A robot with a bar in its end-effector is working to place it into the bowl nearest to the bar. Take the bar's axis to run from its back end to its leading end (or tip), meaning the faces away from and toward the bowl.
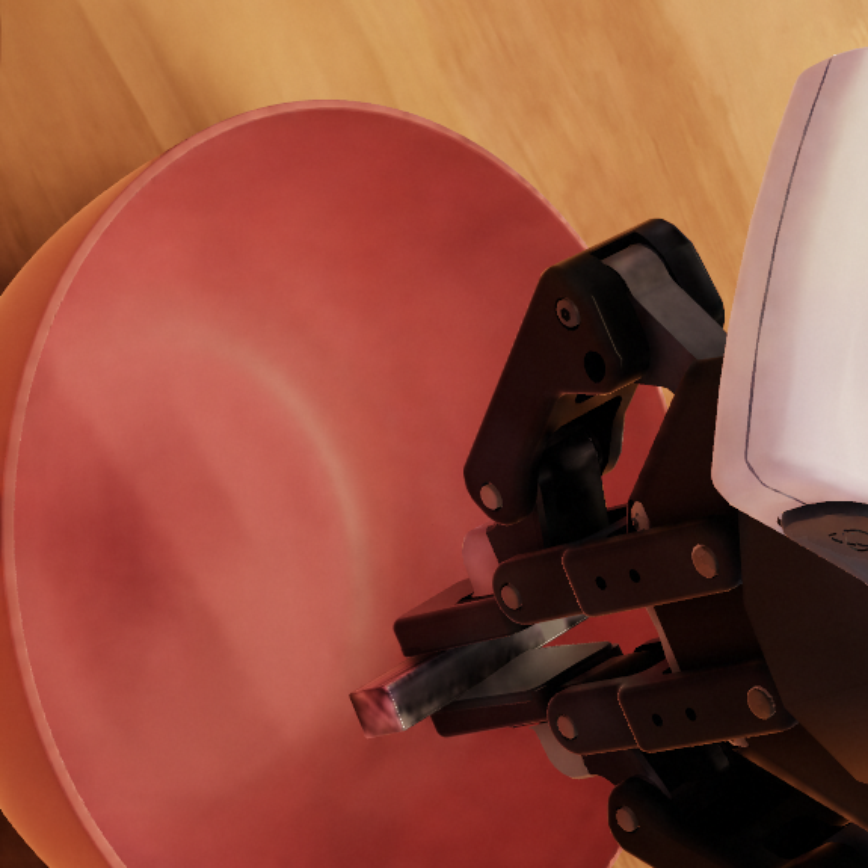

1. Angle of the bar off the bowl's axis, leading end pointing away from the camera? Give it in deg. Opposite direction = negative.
1
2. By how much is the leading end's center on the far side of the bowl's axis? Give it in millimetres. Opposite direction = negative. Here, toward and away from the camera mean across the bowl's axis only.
13.6
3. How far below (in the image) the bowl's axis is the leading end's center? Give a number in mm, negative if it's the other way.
21.4
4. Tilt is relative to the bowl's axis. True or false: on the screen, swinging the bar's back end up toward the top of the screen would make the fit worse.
True
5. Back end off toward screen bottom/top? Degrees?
Toward screen top, 4°
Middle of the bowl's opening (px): (381, 548)
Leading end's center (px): (457, 655)
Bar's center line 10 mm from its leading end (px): (492, 649)
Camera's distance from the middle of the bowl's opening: 62.9 cm
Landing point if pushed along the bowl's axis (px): (445, 656)
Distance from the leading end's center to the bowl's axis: 25.3 mm
